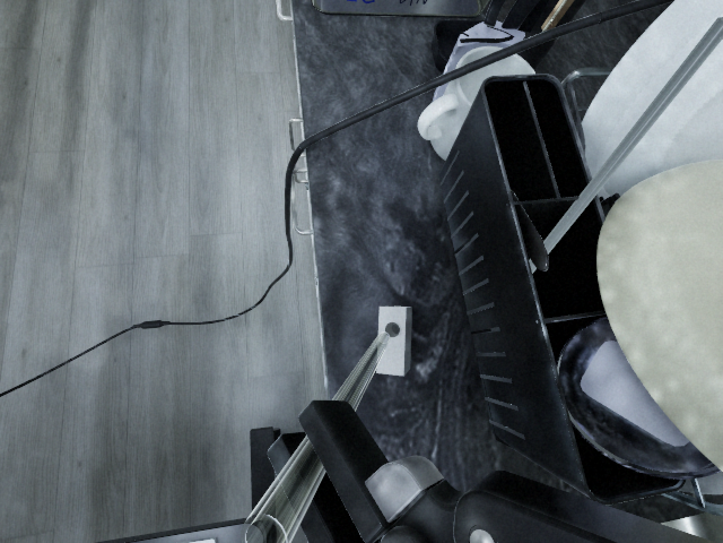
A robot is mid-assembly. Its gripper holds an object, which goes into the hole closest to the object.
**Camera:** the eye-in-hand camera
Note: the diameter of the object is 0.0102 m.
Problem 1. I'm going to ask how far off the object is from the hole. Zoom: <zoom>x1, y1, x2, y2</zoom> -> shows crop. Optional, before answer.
<zoom>320, 270, 440, 390</zoom>
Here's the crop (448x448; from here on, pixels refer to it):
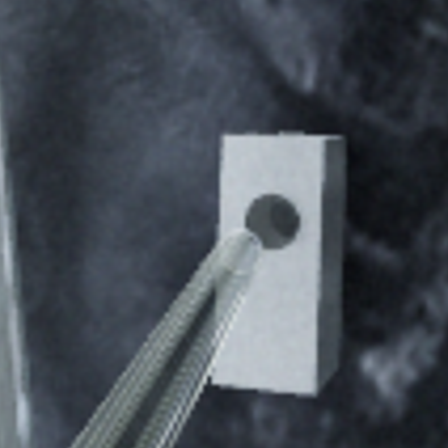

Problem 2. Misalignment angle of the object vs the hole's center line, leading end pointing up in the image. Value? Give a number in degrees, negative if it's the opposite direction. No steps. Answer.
5

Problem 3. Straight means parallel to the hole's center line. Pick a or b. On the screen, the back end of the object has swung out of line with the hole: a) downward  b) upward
a

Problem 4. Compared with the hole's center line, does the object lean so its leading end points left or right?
left

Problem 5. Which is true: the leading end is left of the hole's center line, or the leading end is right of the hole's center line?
left

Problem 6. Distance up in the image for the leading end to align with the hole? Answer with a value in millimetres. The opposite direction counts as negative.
5.6

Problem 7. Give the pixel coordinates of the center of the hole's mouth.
[272, 221]

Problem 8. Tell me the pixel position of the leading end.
[240, 251]

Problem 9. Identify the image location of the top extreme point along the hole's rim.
[271, 193]

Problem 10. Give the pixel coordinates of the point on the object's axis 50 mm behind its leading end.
[208, 305]

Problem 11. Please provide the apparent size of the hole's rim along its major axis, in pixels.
57 px

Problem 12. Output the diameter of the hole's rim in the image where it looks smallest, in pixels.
55 px

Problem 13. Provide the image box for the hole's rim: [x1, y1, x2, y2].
[244, 193, 300, 250]

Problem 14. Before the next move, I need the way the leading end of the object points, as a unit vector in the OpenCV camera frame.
[0.18, 0.00, 0.98]

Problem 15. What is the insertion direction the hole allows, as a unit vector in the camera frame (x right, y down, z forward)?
[0.29, 0.09, 0.95]

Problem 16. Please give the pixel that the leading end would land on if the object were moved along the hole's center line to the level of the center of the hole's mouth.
[251, 246]
